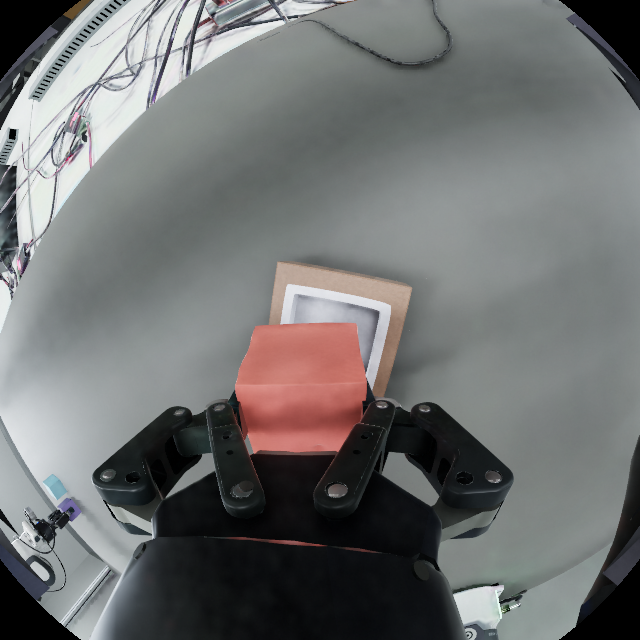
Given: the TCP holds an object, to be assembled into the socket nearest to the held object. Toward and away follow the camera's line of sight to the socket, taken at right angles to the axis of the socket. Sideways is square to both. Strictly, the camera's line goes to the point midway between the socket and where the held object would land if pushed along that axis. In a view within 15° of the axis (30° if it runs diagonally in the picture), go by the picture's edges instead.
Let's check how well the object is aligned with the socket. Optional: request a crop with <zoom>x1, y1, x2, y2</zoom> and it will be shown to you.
<zoom>200, 250, 450, 500</zoom>
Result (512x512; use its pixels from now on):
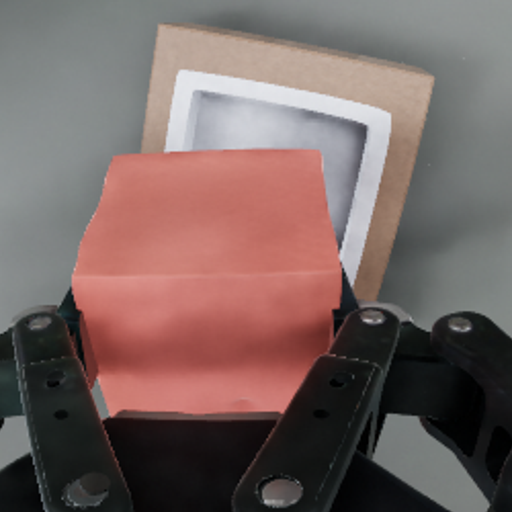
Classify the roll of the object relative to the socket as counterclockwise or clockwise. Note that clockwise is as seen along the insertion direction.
Counterclockwise
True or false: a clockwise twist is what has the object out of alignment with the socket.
False
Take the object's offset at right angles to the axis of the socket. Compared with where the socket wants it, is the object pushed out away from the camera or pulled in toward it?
Pushed out
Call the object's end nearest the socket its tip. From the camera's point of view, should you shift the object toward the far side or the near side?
The near side
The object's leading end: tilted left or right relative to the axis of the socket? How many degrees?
Left, 15.3 degrees
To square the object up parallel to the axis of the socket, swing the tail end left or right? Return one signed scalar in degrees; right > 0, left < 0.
-15.3
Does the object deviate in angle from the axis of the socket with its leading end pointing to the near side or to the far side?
Near side
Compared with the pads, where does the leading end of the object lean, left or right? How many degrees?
Left, 0.8 degrees
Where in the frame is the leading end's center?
[221, 232]
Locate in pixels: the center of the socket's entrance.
[266, 187]
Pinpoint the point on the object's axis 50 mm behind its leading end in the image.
[219, 344]
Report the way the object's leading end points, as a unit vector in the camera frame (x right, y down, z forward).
[-0.02, -0.44, 0.90]
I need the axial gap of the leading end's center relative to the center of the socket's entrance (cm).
2.75 cm
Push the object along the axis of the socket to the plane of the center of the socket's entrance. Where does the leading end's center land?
[236, 205]
